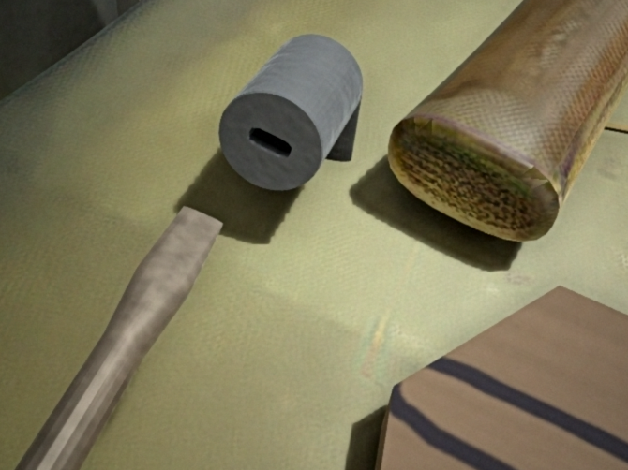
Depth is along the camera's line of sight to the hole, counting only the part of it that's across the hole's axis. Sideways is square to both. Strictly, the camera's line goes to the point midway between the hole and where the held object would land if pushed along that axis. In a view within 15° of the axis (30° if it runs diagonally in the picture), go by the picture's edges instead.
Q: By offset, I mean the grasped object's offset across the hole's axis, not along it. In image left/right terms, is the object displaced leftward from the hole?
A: Yes
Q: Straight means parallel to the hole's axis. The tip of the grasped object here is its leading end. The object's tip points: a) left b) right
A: a
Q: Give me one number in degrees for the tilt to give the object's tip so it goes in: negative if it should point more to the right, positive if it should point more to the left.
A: -4°
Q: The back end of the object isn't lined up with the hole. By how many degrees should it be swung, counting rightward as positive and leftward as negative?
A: -4°
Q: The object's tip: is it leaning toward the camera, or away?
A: away
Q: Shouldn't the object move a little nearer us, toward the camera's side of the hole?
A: No
